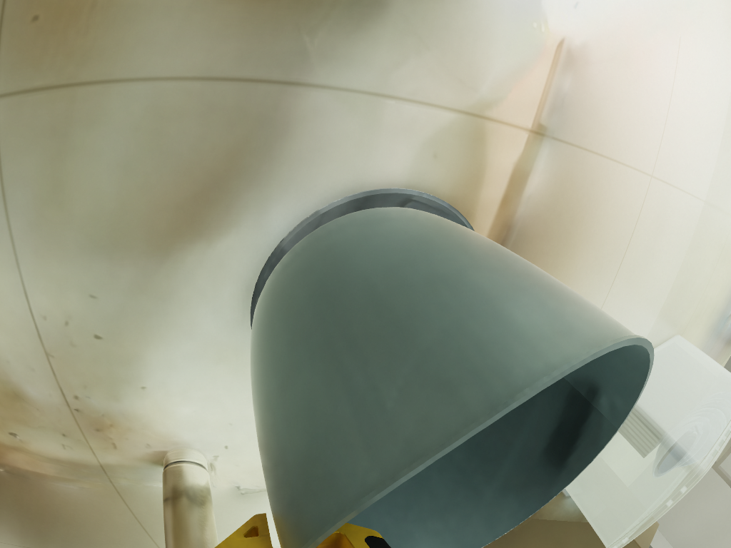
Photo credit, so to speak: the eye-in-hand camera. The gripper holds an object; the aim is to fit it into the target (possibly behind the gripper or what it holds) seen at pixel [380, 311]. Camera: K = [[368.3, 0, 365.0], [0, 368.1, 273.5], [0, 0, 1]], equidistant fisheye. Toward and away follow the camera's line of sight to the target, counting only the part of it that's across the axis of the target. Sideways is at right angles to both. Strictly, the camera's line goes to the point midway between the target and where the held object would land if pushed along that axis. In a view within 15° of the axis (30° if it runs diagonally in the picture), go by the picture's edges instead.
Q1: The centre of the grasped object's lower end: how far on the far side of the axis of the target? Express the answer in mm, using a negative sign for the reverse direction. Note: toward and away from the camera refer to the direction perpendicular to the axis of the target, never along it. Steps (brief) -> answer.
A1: Leading end at [371, 317], target at [380, 311]
Gap along the axis ≈ 11.8 mm
Pushed straight in, it lands at [364, 307]
Its miss has a component of 11.8 px closer to the camera
Scale that way ≈ 1.09 px/mm
Offset = 11.8 / 1.09 = 10.8 mm
So: -10.8

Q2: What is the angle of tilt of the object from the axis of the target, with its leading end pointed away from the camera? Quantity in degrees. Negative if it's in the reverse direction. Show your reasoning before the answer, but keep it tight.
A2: Leading end at [371, 317]
50 mm back along its center line: [404, 368]
If it were straight, that would be at [403, 368]
The difference has a component of 1.0 px farther from the camera
At about 1.11 px/mm, that's 1.0 / 1.11 = 0.9 mm
Its tail end leans asin(0.9 / 50) = 1° that way, so its leading end points closer to the camera
So: -1

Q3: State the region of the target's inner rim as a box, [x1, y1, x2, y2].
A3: [254, 193, 481, 397]

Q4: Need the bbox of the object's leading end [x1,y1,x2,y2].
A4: [254, 207, 468, 398]

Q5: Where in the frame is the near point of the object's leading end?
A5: [312, 230]

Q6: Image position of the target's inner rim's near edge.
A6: [318, 215]

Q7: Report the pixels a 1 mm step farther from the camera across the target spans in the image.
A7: 1.1

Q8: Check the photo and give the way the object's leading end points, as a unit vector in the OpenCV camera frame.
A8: [-0.36, -0.48, 0.80]

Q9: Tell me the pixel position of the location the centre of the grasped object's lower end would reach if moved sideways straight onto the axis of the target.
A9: [387, 321]
